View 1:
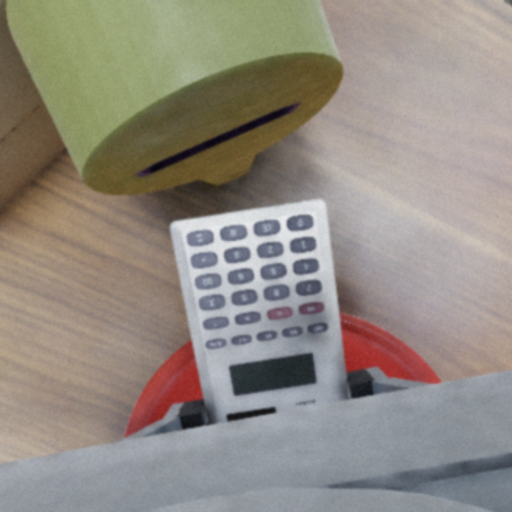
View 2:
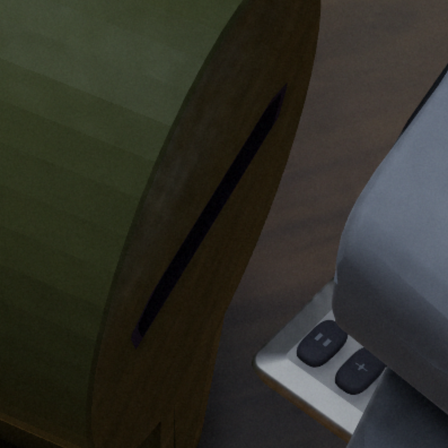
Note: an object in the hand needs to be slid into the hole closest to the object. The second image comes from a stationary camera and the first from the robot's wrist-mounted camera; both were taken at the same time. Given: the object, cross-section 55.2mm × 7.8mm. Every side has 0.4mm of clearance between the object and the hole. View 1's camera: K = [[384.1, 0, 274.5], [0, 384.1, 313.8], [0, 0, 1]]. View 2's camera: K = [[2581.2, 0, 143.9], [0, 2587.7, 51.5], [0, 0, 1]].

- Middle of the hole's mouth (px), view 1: [217, 140]
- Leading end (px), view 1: [247, 209]
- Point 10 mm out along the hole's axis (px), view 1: [229, 168]
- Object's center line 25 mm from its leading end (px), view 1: [258, 280]
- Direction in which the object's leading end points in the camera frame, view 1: [-0.15, -0.97, -0.19]
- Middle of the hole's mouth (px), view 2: [212, 210]
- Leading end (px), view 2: [349, 265]
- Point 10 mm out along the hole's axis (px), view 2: [267, 232]
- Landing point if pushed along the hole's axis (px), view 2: [212, 209]
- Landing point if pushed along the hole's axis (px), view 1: [217, 140]
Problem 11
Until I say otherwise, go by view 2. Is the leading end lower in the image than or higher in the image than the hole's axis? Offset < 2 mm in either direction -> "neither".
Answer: neither
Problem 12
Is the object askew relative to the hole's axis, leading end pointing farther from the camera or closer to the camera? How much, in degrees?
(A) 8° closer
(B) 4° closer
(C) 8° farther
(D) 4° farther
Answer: C
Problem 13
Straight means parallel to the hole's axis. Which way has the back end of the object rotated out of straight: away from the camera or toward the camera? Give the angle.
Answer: Toward the camera, 8°
